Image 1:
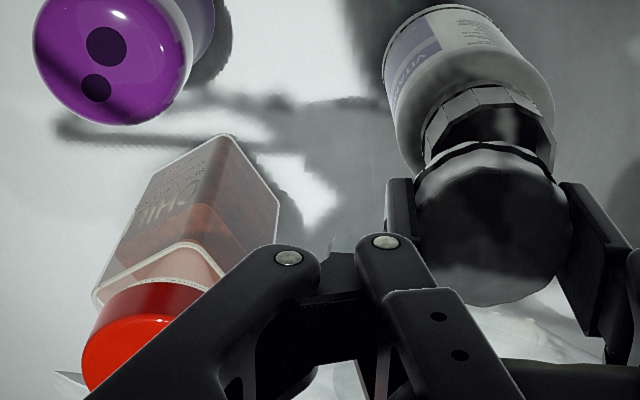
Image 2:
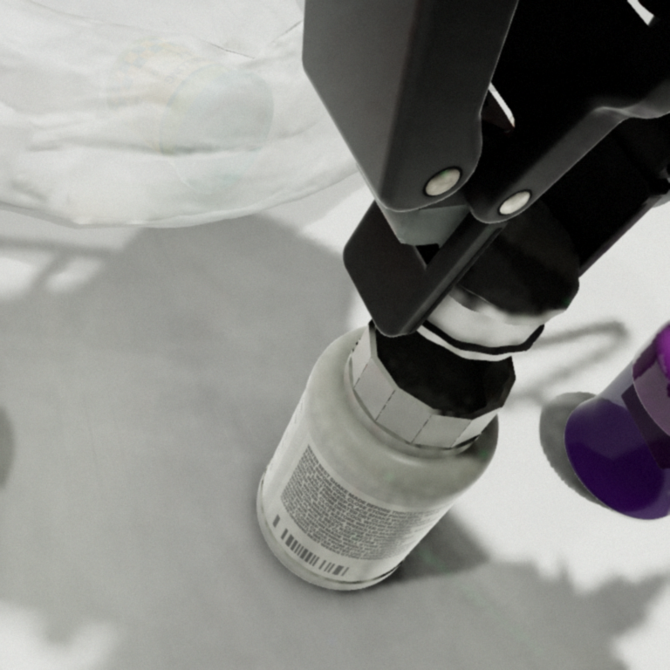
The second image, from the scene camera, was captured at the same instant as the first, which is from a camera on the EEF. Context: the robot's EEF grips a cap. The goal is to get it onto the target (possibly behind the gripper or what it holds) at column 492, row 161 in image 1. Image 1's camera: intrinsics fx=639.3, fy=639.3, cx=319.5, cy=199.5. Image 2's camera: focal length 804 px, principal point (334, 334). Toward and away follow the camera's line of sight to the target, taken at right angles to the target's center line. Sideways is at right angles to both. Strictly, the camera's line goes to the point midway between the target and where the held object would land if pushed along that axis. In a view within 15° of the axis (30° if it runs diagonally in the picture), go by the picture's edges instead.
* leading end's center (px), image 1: (480, 212)
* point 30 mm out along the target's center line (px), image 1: (523, 220)
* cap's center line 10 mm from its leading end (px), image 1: (487, 231)
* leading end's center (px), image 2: (460, 280)
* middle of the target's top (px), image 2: (442, 350)
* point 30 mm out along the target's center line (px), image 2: (505, 257)
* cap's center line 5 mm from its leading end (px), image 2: (472, 265)
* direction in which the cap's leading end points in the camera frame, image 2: [-0.37, 0.55, 0.75]
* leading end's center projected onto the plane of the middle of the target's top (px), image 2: (438, 315)
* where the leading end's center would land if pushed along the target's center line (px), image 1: (471, 190)

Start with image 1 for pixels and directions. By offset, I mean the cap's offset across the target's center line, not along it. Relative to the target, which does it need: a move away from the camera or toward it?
toward

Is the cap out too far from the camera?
Yes

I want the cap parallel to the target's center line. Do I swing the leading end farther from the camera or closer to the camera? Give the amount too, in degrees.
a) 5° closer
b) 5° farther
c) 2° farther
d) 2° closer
a
